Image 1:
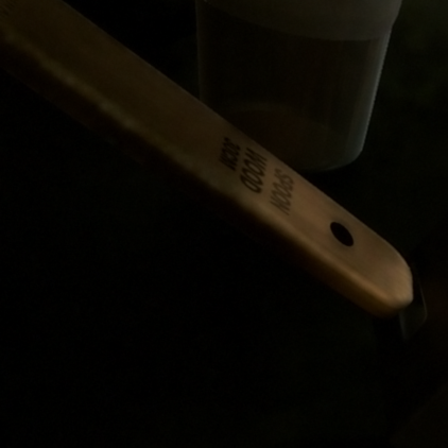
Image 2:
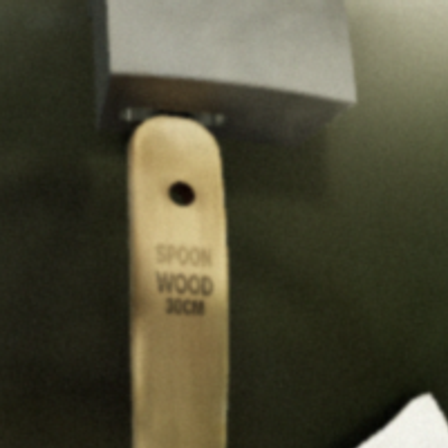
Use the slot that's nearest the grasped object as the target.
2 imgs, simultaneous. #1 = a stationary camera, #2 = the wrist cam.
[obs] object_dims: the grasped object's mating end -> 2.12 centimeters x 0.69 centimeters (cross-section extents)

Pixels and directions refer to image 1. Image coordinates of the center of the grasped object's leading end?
(405, 297)

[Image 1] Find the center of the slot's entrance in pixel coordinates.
(409, 300)

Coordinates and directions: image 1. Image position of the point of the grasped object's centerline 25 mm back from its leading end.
(313, 231)

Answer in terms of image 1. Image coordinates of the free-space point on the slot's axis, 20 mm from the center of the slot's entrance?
(332, 253)

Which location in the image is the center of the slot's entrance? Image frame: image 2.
(172, 116)

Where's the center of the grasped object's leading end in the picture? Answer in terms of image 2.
(171, 120)

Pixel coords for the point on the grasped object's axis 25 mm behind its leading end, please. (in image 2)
(177, 216)

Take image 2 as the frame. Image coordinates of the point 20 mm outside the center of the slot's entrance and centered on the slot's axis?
(175, 193)

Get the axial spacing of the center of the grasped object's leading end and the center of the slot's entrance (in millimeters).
1.2 mm

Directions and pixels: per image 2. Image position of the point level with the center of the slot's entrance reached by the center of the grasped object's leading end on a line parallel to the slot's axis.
(171, 116)

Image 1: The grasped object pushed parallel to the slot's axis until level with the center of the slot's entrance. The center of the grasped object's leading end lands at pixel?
(409, 299)

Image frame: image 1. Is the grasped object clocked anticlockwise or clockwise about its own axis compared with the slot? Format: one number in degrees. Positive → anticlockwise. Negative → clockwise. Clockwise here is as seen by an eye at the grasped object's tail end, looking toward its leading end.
-8

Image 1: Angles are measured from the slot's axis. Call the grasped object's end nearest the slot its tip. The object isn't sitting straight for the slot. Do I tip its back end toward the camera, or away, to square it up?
Away

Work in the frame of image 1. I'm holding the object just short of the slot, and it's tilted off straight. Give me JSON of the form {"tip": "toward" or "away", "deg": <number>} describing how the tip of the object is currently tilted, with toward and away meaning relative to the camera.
{"tip": "away", "deg": 2}

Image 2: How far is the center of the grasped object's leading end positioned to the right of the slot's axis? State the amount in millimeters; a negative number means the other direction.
-0.2
